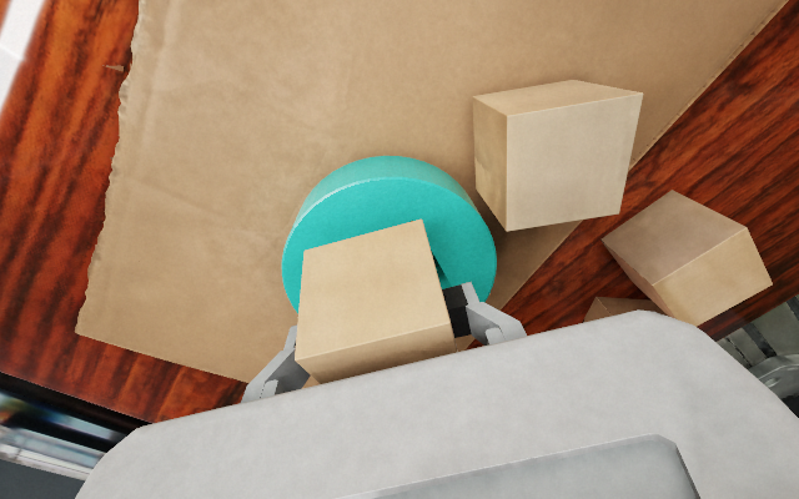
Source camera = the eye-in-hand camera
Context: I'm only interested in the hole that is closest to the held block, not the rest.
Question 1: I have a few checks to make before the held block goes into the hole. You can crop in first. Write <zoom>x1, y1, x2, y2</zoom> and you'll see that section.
<zoom>170, 80, 540, 450</zoom>
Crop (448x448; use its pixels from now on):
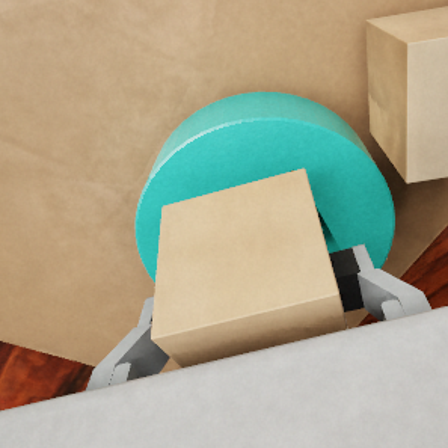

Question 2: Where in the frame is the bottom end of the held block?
(252, 230)

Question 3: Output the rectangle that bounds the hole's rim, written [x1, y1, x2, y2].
[183, 169, 345, 301]

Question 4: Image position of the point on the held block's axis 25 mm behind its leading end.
(257, 276)

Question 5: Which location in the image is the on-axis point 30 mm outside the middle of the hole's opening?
(270, 280)

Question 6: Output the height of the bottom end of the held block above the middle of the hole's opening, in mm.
19

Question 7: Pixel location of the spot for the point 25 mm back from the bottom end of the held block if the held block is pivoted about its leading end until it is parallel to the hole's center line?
(252, 266)

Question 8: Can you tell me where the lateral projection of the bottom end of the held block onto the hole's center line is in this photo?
(269, 265)

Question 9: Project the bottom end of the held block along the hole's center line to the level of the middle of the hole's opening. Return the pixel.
(251, 208)

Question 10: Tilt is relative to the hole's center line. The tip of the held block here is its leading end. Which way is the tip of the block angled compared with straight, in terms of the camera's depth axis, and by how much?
Toward the camera, 14.7°

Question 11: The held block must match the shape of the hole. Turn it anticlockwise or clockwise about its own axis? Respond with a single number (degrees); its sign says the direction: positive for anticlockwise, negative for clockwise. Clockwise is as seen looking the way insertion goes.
12.9

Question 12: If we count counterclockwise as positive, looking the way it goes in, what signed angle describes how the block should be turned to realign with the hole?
12.9°

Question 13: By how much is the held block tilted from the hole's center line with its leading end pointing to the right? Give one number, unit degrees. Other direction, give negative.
-4.0

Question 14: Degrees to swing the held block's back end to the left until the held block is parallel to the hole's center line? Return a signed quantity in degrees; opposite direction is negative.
4.0

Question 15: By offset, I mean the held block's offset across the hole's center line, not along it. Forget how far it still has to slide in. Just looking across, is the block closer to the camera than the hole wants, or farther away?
closer

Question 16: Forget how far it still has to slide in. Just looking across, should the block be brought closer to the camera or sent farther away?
farther away

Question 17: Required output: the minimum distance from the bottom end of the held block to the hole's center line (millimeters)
22
